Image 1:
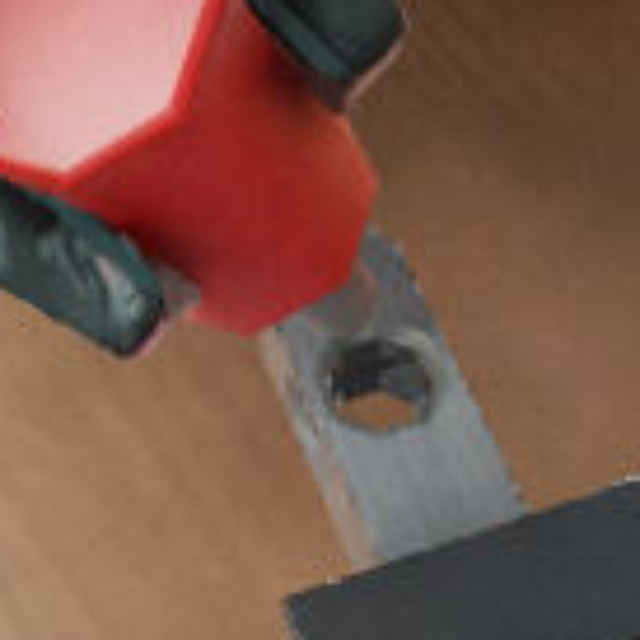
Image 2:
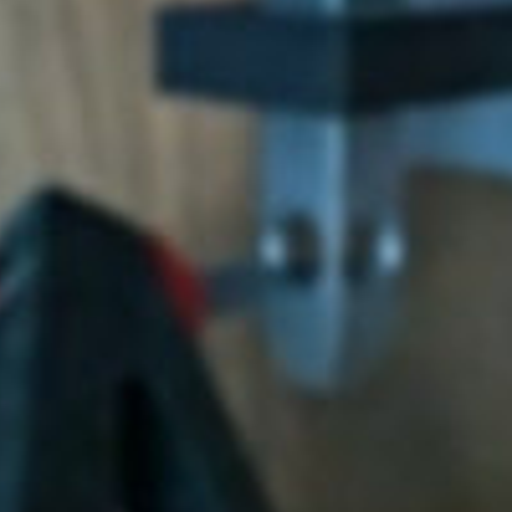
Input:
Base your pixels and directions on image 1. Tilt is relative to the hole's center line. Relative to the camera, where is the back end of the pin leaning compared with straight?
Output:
Toward the camera

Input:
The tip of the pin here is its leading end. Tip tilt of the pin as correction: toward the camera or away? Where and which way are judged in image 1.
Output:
As correction, the tip should be tilted 14.8° toward the camera.

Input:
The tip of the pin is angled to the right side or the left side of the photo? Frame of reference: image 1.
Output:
It is angled to the right side.

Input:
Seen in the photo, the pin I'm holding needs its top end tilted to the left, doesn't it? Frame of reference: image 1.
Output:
No

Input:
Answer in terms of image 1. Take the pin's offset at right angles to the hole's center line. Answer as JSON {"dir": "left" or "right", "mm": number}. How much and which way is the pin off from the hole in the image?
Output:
{"dir": "left", "mm": 1.7}

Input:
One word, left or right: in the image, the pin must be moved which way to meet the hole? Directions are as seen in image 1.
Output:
right

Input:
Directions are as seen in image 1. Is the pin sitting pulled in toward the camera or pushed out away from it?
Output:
Pushed out away from the camera, 2.1 mm.

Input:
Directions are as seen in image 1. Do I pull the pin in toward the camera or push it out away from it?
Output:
Pull it in toward the camera, 2.1 mm.
